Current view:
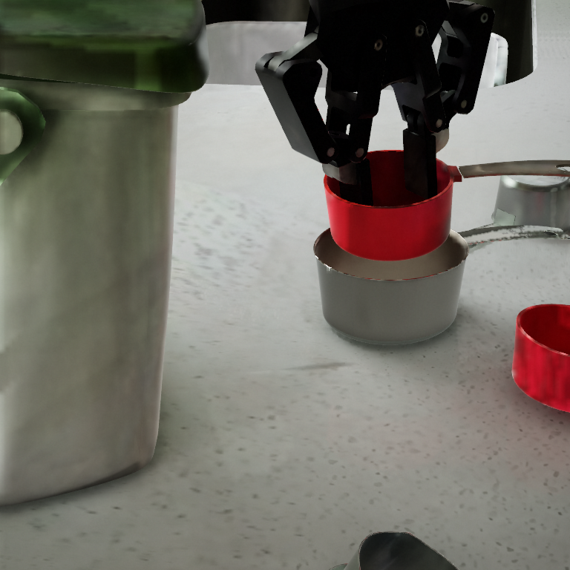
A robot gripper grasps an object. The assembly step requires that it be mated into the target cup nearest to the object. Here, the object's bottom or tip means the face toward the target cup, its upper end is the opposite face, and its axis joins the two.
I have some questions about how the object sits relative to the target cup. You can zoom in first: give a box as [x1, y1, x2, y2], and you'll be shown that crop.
[230, 90, 500, 360]
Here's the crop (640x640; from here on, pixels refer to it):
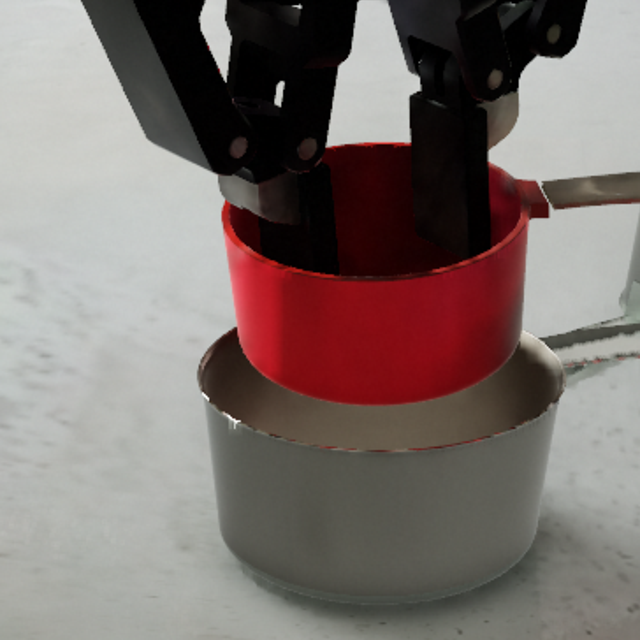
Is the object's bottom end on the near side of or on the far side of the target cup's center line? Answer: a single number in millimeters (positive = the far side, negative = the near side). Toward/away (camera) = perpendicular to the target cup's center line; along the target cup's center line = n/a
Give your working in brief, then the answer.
Bottom at (380, 341), target cup at (380, 371)
Gap along the axis ≈ 7.6 mm
Pushed straight in, it lands at (379, 370)
Its miss has a component of 1.8 px to the far side
Scale that way ≈ 1.81 px/mm
Offset = 1.8 / 1.81 = 1.0 mm
Final answer: 1.0
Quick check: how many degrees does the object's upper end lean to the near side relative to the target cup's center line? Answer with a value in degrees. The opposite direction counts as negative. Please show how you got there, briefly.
If it were straight, the object would be seen about 65° from end-on
It's seen about 61° from end-on
Its upper end leans 65 - 61 = 4° to the near side, so its bottom points to the far side
Final answer: 4
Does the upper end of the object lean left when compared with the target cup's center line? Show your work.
Bottom at (380, 341)
30 mm back along its center line: (377, 230)
If it were straight, that would be at (382, 226)
The difference has a component of 4.7 px left
At about 4.26 px/mm, that's 4.7 / 4.26 = 1.1 mm
Its upper end leans asin(1.1 / 30) = 2° that way, so its bottom points right
Final answer: yes
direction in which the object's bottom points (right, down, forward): [0.07, 0.85, 0.52]
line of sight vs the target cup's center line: 64 degrees
